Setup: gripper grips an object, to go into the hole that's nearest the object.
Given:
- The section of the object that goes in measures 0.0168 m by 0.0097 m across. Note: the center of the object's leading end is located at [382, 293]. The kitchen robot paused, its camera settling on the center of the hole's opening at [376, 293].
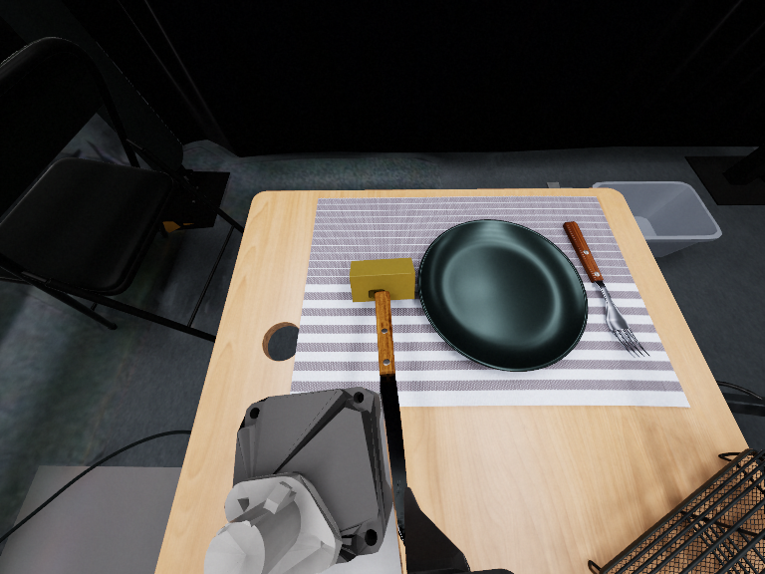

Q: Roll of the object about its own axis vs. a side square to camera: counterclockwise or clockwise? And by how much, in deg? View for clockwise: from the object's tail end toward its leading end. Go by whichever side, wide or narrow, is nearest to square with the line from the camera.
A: Counterclockwise, 2°
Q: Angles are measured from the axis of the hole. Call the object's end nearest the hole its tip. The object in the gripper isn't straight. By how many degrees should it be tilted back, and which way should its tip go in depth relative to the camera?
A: 7°, tip away from the camera
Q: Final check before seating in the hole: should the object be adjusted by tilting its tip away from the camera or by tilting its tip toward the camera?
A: It should be adjusted by tilting its tip 7° away from the camera.
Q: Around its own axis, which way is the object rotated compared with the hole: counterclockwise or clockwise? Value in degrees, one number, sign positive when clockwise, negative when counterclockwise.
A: -3
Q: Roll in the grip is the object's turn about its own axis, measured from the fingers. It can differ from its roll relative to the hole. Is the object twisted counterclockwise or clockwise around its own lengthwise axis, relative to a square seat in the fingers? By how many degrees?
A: Clockwise, 5°
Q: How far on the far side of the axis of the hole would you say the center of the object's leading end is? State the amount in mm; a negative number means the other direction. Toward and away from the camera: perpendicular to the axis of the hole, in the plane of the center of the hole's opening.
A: -9
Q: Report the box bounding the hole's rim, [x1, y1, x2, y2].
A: [368, 289, 385, 298]
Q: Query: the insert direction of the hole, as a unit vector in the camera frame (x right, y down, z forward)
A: [-0.03, -0.57, 0.82]
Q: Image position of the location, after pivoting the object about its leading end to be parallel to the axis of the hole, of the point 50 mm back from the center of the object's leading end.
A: [383, 324]
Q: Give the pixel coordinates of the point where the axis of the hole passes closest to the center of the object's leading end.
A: [376, 299]
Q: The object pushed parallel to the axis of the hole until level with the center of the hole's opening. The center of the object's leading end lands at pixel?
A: [381, 287]
